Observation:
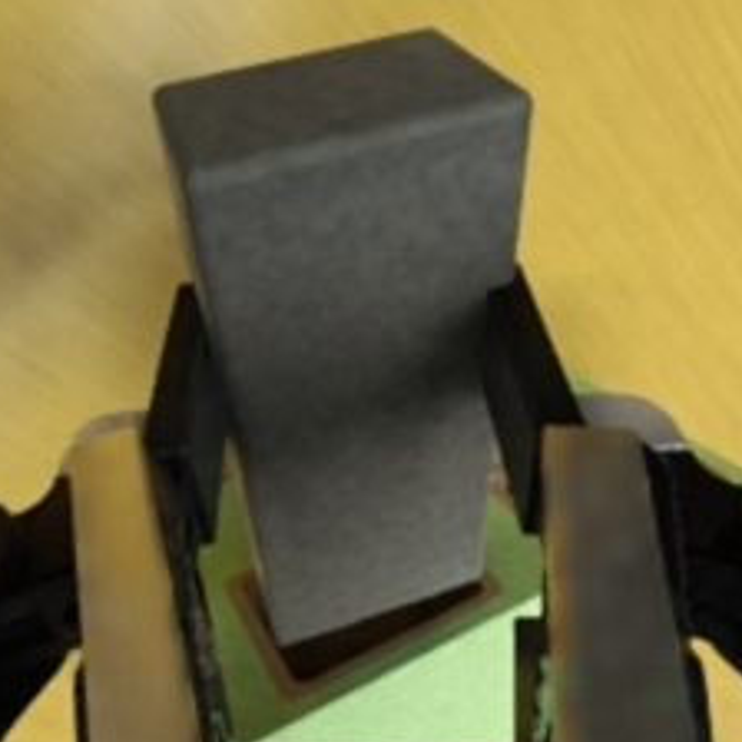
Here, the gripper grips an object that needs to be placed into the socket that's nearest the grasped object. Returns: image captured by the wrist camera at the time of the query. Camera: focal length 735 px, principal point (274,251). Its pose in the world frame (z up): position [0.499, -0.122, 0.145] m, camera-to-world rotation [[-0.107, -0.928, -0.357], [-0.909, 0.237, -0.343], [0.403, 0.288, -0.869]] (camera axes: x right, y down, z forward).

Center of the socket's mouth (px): (360,586)
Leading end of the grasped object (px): (359,553)
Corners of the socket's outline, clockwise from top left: (239,582), (408,508), (488,591), (297,687)
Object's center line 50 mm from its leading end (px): (347,414)
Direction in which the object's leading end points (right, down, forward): [0.11, 0.80, 0.58]
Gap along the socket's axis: 7.5 mm
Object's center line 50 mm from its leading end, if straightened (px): (344,374)

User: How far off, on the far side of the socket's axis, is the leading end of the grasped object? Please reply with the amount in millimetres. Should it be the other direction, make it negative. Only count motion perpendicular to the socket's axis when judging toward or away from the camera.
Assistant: 2.7

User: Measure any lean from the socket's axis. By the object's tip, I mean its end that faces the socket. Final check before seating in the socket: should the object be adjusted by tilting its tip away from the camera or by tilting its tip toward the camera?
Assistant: It should be adjusted by tilting its tip 15° toward the camera.

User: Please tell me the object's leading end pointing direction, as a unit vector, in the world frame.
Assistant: [-0.97, -0.11, -0.23]

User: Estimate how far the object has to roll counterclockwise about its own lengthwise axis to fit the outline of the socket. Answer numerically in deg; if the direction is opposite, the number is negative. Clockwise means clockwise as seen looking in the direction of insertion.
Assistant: 11

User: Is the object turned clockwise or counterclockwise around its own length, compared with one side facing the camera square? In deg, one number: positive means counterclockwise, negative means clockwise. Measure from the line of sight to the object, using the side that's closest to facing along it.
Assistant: 16

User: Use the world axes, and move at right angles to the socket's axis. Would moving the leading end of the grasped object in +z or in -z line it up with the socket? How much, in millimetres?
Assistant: +z, 2.2 mm
